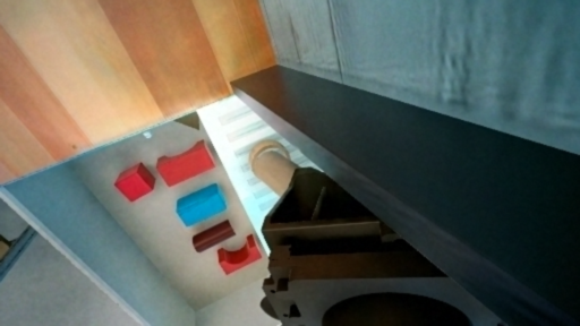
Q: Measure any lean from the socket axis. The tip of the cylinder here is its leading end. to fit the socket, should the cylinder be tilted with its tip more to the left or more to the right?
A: right
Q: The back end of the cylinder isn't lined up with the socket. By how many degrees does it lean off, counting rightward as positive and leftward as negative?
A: +12°
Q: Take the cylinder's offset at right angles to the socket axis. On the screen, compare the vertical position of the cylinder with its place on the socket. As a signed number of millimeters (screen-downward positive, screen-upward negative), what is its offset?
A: -8.0 mm
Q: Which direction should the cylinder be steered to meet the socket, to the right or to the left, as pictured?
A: It should be steered to the right.
